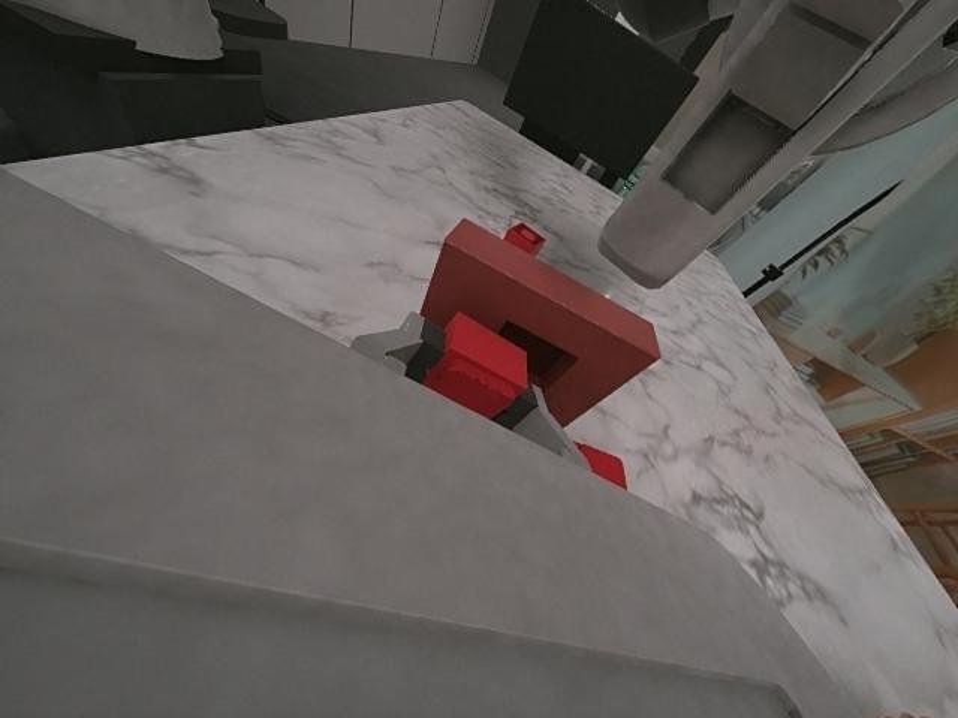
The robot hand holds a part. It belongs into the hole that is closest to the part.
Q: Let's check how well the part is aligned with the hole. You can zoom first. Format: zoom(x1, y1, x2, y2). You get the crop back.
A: zoom(320, 180, 640, 500)
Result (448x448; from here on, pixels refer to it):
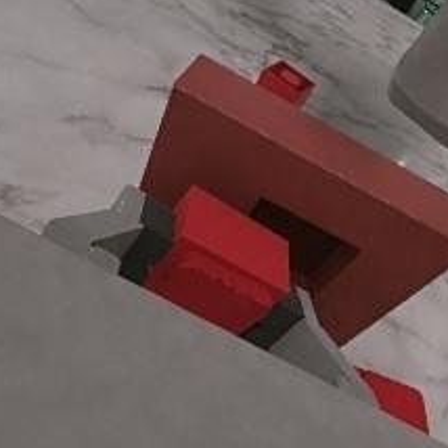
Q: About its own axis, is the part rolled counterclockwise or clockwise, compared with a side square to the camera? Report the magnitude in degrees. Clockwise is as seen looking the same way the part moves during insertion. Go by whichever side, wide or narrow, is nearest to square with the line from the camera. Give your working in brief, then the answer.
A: Across its leading end, its midline runs from x=163, y=220 to x=254, y=270
Square to the camera, that would run from x=157, y=238 to x=264, y=254
So it's rolled about 27° clockwise
=> clockwise, 27°
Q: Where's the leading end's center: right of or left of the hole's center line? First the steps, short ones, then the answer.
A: Leading end at x=211, y=246, hole at x=284, y=258
Gap along the axis ≈ 6.4 mm
Pushed straight in, it lands at x=217, y=232
Its miss has a component of 71.5 px left
Scale that way ≈ 3.32 px/mm
Offset = 71.5 / 3.32 = 21.5 mm
=> left
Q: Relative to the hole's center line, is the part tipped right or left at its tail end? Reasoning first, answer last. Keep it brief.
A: Leading end at x=211, y=246
20 mm back along its center line: x=202, y=300
If it were straight, that would be at x=189, y=297
The difference has a component of 13.9 px right
At about 3.87 px/mm, that's 13.9 / 3.87 = 3.6 mm
Its tail end leans asin(3.6 / 20) = 10° that way, so its leading end points left
=> right
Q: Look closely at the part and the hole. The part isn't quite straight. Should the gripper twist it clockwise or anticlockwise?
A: anticlockwise
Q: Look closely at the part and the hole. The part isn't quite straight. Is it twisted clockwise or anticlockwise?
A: clockwise
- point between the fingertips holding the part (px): x=207, y=255
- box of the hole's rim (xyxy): [216, 195, 363, 308]
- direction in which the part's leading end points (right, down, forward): [0.09, -0.71, 0.70]
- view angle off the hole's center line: 44°
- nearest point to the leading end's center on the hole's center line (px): x=280, y=272
